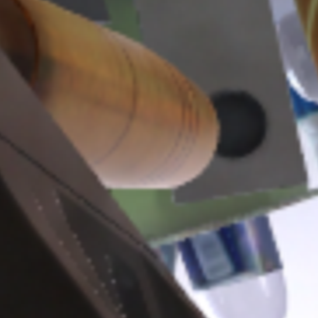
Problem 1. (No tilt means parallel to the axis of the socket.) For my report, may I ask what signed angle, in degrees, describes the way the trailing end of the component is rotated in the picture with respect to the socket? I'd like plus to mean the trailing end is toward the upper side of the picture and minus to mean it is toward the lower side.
+4°
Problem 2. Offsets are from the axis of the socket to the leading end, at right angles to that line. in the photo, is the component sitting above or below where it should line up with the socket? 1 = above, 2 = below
2
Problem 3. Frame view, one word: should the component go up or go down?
up
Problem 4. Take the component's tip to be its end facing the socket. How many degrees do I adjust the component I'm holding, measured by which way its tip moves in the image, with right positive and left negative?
-10°
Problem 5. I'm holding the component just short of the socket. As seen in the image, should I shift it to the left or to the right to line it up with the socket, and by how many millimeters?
To the right, 2.2 mm
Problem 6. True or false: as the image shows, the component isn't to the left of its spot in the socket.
False
